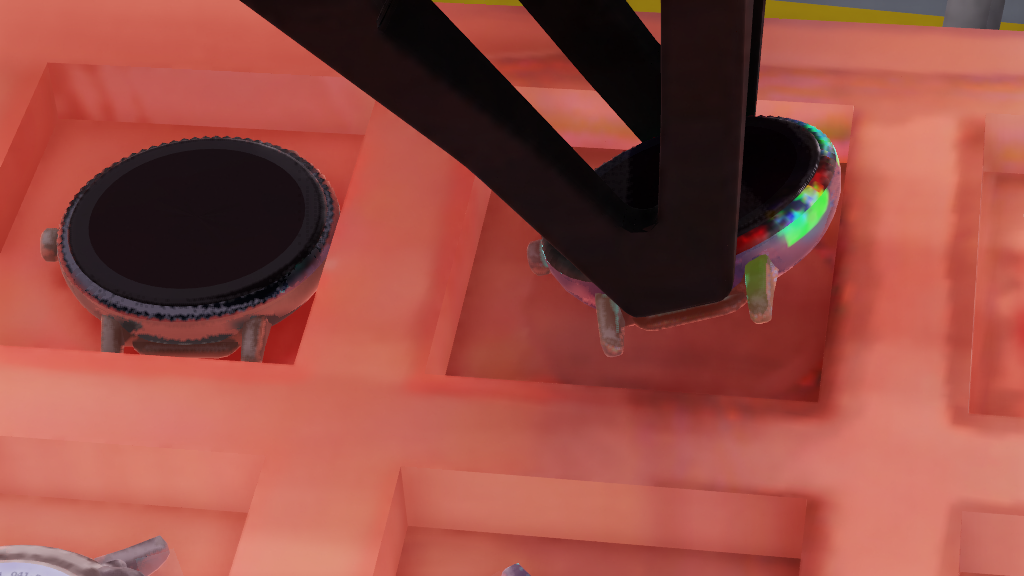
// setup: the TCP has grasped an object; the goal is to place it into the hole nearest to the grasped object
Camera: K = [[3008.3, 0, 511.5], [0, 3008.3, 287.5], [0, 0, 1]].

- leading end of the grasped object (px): [707, 254]
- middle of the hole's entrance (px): [647, 234]
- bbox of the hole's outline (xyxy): [419, 86, 856, 404]
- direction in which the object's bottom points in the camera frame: [0.33, 0.83, 0.44]
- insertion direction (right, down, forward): [0.05, 0.76, 0.65]
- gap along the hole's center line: 11.6 mm
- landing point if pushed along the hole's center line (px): [708, 316]

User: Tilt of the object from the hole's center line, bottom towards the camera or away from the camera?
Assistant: towards

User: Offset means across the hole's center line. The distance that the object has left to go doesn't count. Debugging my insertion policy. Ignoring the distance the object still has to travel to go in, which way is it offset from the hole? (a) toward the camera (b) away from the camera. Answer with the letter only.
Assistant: a

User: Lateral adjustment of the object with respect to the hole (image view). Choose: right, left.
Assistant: Left

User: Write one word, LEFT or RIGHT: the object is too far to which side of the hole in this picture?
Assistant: RIGHT
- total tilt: 20°
